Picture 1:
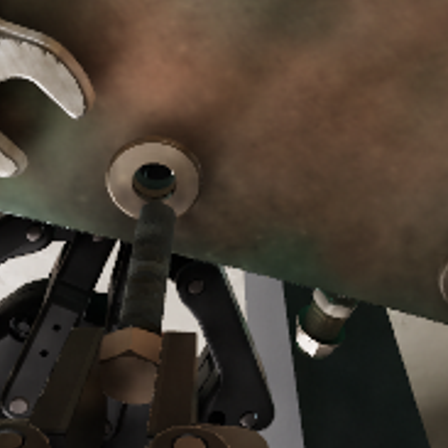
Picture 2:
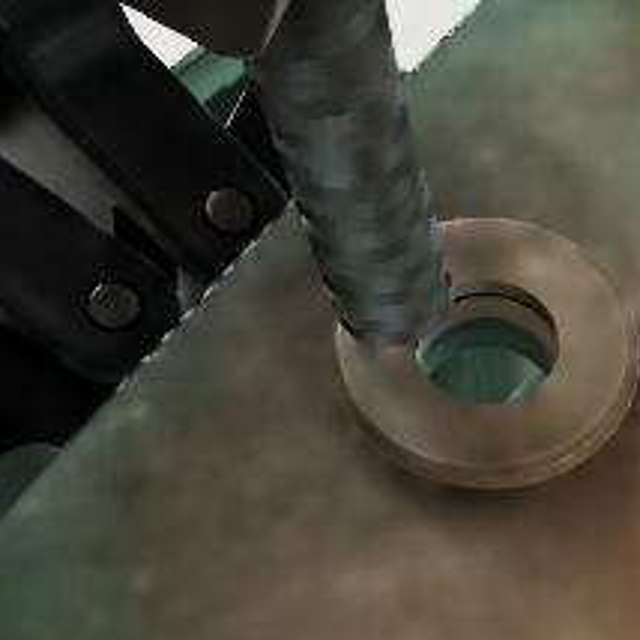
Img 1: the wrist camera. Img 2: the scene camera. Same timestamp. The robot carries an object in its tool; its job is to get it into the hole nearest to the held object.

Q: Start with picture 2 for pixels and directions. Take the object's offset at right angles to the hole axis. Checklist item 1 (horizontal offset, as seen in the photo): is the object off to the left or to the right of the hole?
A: Left
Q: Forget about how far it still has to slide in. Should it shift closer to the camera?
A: Yes
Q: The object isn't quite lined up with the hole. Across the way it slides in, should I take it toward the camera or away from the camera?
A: toward
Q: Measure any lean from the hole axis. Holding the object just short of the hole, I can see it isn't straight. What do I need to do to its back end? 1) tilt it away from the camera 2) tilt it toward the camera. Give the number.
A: 2
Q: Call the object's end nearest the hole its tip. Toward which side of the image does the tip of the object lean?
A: Right
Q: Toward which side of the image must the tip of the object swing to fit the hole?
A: Left
